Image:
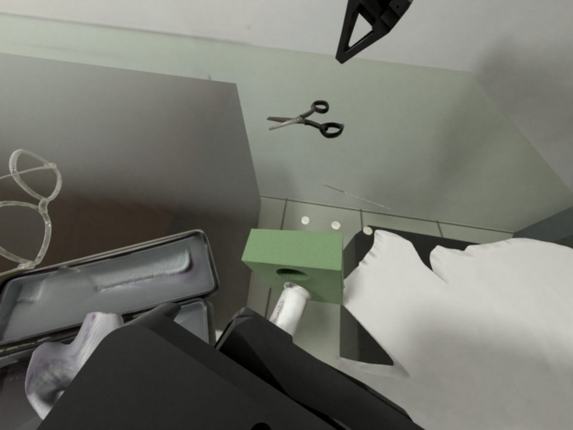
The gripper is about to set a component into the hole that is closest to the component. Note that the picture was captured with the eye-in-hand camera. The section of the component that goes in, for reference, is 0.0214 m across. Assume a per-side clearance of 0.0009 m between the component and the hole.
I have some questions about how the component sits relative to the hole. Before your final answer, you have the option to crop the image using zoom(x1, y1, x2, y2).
zoom(250, 250, 350, 350)
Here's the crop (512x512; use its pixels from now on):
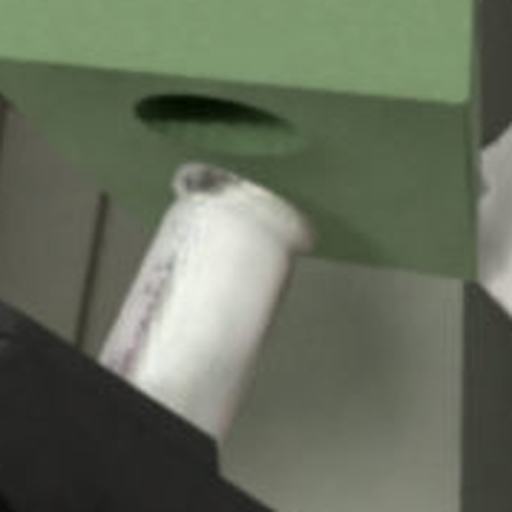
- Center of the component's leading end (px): [249, 196]
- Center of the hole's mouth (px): [218, 126]
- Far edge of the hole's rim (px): [215, 150]
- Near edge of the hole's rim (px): [221, 98]
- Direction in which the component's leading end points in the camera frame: [0.43, -0.79, 0.45]
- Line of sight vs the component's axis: 80 degrees
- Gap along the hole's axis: 4.7 mm
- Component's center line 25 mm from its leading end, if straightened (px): [219, 393]
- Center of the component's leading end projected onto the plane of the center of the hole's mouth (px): [254, 163]
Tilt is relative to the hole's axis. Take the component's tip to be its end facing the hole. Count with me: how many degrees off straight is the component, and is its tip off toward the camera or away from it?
3 degrees, toward the camera.
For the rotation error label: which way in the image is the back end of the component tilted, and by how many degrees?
Left, 14°
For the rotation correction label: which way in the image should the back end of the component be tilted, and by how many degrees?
Right, 14°
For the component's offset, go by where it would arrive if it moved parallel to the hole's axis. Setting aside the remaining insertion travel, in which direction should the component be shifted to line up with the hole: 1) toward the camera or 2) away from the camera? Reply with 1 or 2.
1
